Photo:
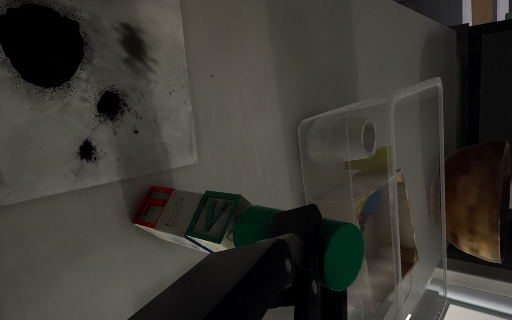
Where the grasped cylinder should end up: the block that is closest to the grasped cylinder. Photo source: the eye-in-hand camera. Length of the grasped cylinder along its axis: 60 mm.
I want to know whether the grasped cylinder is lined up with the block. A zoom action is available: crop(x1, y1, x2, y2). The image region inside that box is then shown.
crop(170, 50, 440, 320)
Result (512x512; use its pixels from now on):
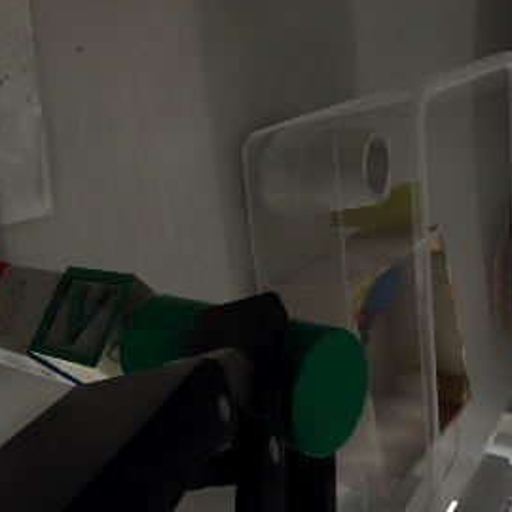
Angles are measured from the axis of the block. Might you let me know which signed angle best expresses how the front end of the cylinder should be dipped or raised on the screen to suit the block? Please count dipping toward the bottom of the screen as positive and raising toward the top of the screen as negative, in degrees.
+3°
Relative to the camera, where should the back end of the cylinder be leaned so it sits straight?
Away from the camera
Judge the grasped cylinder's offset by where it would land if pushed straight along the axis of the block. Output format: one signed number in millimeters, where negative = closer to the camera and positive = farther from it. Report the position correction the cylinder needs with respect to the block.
3.6
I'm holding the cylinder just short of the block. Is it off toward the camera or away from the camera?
It's off toward the camera.
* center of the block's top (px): (144, 341)
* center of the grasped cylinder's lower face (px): (157, 342)
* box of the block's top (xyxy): [95, 273, 187, 405]
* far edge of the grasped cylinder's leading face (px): (192, 350)
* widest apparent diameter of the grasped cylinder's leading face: 101 px
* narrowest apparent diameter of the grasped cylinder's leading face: 73 px
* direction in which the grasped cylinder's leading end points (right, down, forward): [-0.64, -0.04, 0.76]
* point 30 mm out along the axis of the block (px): (227, 358)
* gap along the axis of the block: 8.0 mm
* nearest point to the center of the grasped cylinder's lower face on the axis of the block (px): (165, 345)
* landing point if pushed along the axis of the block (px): (137, 338)
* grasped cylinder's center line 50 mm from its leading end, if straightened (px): (315, 376)
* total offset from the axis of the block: 3.6 mm
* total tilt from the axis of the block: 10 deg
